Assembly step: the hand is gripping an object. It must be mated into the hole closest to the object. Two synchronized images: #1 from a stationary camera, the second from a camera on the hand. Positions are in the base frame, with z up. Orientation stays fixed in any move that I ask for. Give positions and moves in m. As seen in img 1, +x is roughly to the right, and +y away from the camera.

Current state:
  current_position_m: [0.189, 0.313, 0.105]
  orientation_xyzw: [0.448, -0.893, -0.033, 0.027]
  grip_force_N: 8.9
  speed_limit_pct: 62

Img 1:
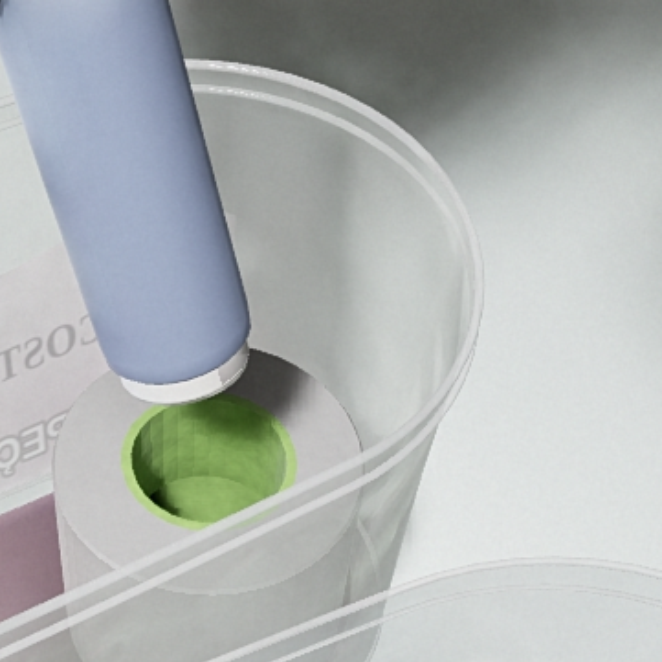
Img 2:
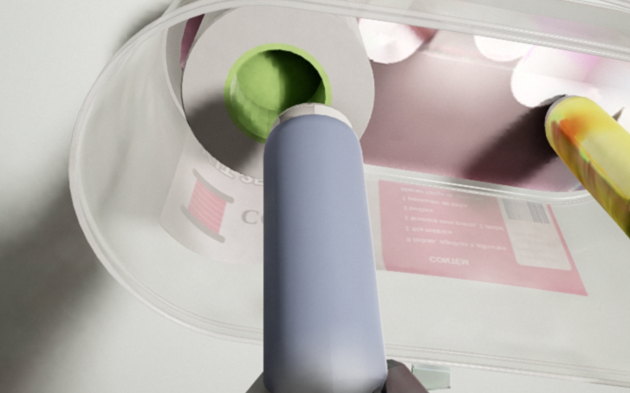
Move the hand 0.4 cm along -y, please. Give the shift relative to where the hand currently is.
[0.000, -0.004, 0.000]

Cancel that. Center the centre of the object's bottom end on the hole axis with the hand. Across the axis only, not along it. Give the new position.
[0.191, 0.320, 0.105]

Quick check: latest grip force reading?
8.9 N
